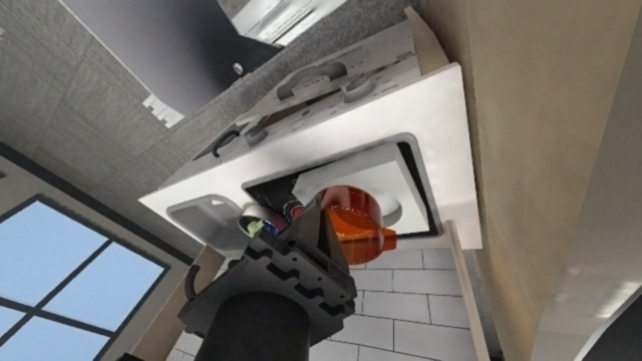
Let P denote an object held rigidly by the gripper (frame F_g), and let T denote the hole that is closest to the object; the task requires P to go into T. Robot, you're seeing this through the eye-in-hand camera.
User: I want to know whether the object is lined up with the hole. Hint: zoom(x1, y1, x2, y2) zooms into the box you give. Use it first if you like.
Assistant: zoom(240, 90, 430, 280)
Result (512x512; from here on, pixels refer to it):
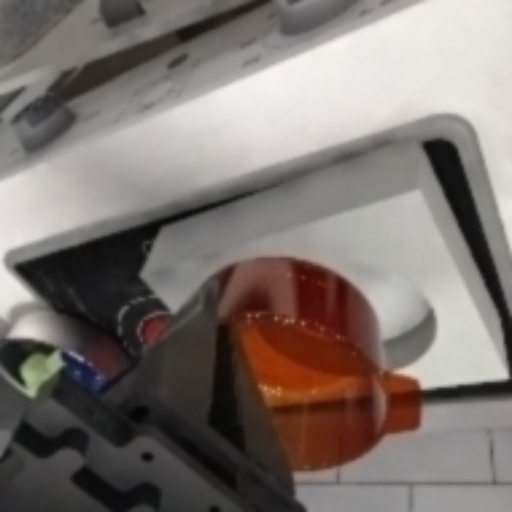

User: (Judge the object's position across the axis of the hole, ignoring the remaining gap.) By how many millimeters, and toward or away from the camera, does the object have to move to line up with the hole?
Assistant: 15 mm away from the camera.

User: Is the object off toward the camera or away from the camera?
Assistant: toward the camera

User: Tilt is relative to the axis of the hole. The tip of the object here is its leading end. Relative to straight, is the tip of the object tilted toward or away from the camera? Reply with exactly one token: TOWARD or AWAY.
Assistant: AWAY

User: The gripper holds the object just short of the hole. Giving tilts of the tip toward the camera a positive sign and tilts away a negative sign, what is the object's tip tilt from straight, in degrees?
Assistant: -8.2°

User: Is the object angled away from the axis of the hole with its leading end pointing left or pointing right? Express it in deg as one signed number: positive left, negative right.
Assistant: 2.3

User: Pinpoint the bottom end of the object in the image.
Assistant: [282, 329]

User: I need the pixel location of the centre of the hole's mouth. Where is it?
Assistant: [340, 324]

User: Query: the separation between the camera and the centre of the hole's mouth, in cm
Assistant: 25.9 cm

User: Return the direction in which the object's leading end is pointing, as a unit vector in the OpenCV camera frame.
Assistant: [0.20, -0.57, 0.79]

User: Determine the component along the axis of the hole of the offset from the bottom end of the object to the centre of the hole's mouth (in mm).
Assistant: 20 mm

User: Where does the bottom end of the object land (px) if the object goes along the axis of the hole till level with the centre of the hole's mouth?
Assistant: [289, 294]

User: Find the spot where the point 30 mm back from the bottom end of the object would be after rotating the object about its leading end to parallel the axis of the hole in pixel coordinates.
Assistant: [270, 391]
